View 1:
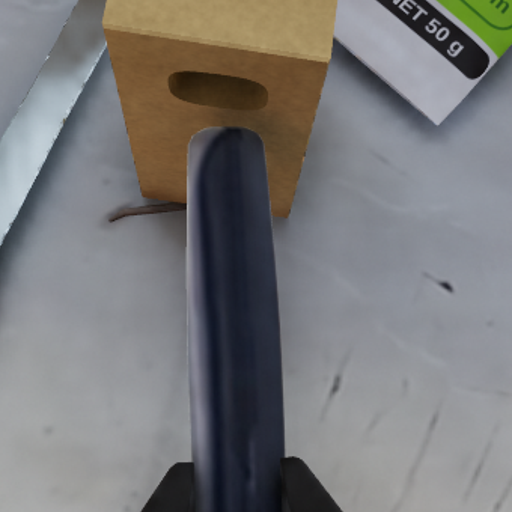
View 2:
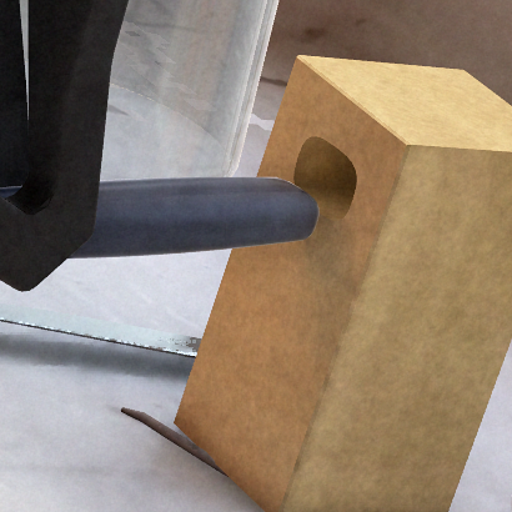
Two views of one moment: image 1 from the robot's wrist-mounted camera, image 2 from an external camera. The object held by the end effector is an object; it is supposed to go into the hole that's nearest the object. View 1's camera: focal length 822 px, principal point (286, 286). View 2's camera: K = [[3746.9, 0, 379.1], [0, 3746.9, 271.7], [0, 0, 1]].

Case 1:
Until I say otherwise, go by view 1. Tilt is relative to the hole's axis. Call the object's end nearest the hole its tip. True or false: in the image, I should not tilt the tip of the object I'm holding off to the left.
True
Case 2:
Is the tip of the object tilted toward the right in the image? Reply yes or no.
no
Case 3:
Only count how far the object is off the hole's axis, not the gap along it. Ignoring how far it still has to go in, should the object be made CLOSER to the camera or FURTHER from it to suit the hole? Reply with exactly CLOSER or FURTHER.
CLOSER
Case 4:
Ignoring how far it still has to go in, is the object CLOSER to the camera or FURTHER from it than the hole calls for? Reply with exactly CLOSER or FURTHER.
FURTHER
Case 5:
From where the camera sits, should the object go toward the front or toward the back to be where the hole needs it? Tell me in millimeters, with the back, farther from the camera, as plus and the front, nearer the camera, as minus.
-4 mm
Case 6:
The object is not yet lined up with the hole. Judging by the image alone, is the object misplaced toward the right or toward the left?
Toward the right
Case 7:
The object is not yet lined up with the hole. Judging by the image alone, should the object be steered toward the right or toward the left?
Toward the left
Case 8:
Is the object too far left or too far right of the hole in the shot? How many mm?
Right, 2 mm
